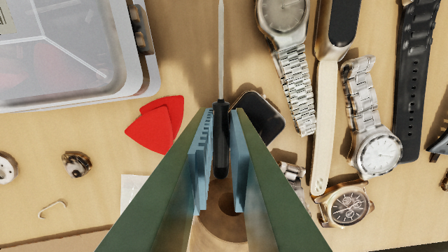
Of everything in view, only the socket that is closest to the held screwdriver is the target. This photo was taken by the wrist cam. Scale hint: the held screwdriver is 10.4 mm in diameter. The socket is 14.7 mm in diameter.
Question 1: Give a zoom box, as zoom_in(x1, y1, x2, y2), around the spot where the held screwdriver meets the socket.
zoom_in(170, 100, 310, 240)
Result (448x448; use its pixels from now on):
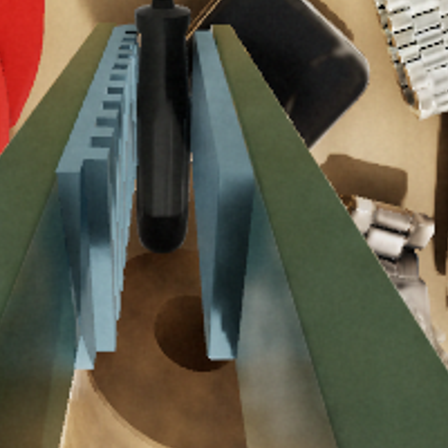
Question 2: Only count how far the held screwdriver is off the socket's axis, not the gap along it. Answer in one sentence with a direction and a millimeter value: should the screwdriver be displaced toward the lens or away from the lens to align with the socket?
It should be displaced 15.4 mm toward the lens.
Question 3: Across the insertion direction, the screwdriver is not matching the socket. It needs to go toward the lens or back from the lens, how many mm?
Toward the lens, 15.4 mm.
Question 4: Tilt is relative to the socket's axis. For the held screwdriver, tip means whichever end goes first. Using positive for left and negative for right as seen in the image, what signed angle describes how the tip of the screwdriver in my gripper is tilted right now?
-10°
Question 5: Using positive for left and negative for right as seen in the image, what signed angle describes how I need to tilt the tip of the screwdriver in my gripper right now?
10°
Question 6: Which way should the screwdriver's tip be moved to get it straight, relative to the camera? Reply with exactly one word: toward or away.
toward
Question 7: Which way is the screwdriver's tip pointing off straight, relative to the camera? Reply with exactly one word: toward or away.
away
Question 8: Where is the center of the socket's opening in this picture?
x=195, y=330
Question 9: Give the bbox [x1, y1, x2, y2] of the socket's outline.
[153, 295, 237, 371]
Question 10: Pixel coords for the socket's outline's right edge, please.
x=237, y=343
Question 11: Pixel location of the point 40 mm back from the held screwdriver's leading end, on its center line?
x=162, y=54
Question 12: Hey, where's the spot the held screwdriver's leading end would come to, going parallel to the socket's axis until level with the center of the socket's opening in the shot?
x=159, y=253
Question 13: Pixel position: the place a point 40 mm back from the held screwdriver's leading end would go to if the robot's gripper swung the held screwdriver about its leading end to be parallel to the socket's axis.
x=202, y=57
